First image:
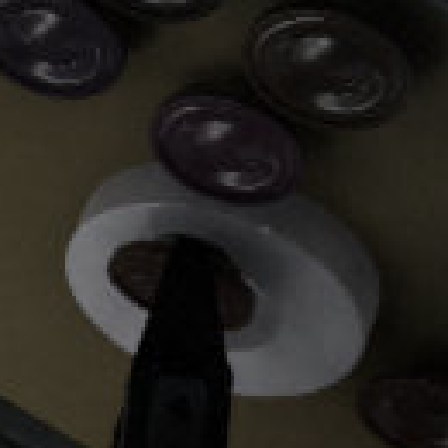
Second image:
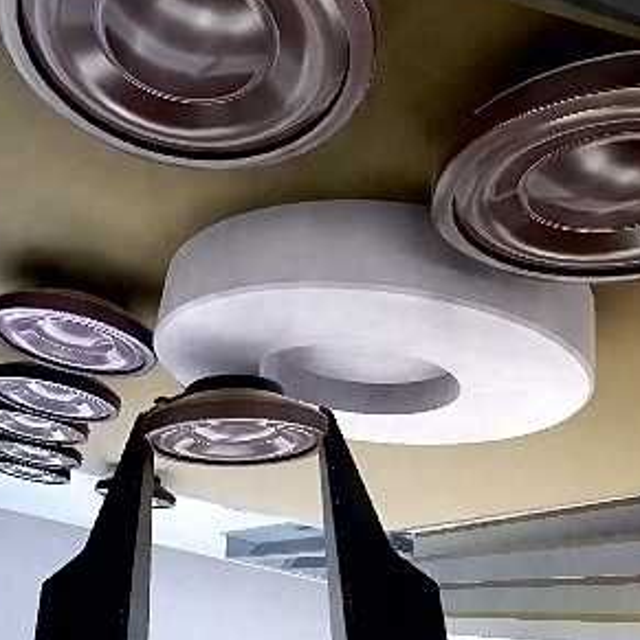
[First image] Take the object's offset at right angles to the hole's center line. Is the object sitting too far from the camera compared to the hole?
No

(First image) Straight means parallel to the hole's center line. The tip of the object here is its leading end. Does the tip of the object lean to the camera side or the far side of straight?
It leans to the camera side, by 10°.

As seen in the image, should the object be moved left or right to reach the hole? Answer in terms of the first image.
Right
